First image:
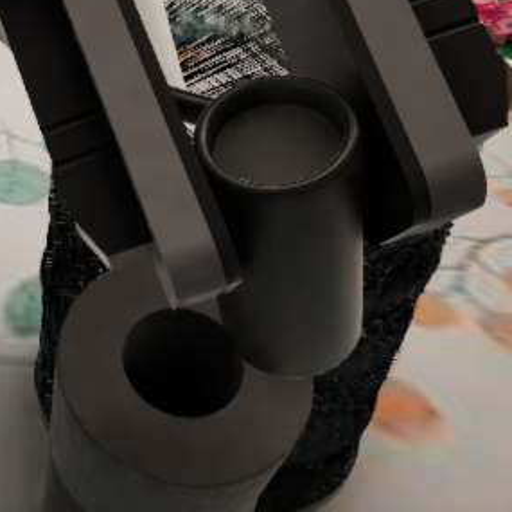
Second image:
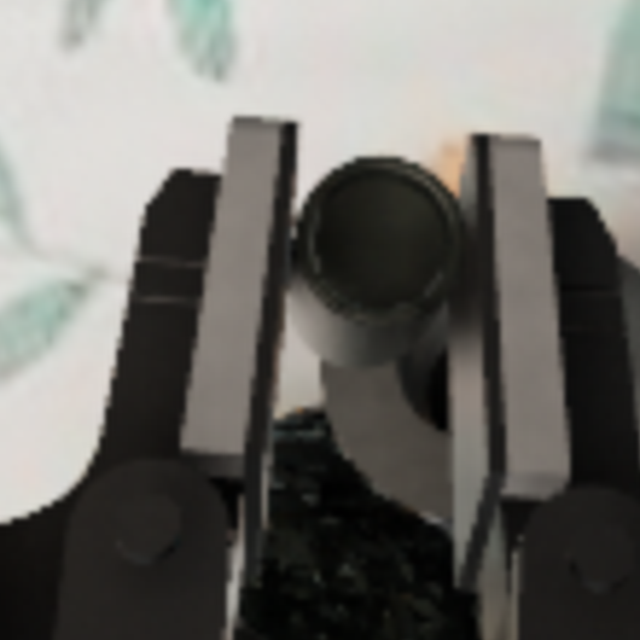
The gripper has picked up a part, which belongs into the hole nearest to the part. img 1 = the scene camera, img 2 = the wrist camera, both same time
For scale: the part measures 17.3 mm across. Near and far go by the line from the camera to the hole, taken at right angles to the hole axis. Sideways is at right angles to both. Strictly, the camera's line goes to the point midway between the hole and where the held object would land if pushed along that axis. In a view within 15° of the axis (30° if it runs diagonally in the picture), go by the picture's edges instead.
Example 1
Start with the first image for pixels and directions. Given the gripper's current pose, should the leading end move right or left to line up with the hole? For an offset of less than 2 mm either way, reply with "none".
Left
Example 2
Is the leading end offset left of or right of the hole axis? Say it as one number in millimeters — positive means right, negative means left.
11
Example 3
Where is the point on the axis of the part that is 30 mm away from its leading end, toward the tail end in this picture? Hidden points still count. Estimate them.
(278, 185)
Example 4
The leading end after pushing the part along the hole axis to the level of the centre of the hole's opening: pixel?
(260, 374)
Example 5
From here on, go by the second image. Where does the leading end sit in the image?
(359, 294)
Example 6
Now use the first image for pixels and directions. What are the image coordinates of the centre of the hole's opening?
(182, 360)
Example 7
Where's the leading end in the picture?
(289, 318)
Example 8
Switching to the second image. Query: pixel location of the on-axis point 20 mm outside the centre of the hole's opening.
(443, 330)
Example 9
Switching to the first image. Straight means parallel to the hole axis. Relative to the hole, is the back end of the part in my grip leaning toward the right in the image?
No
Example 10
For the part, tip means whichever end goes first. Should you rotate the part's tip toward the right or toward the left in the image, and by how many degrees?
Toward the left, 14°
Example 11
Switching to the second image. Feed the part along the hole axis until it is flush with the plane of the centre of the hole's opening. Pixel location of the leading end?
(387, 325)
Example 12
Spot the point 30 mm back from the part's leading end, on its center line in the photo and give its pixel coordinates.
(375, 254)
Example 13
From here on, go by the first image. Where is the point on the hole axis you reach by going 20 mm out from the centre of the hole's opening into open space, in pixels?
(204, 295)
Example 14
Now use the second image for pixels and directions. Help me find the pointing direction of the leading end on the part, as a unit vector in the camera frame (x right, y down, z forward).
[-0.06, 0.31, 0.95]
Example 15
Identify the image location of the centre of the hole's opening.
(467, 362)
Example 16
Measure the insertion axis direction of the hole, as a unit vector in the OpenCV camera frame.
[0.20, 0.39, 0.90]
